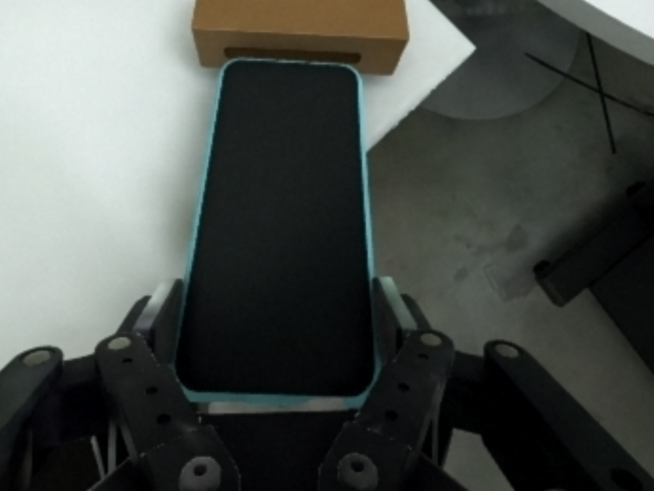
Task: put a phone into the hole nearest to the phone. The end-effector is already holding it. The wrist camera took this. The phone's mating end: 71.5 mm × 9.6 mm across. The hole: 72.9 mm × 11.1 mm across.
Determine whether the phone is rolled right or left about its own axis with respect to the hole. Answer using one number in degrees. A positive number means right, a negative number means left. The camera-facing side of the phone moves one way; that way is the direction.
-1
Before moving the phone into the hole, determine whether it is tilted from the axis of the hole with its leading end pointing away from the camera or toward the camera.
Away
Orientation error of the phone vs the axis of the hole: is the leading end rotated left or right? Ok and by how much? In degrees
Right, 1 deg
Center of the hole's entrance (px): [293, 55]
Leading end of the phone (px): [291, 63]
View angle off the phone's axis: 52 deg
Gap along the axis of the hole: 0.74 cm
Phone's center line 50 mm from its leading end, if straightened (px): [288, 155]
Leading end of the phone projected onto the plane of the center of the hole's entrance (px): [291, 51]
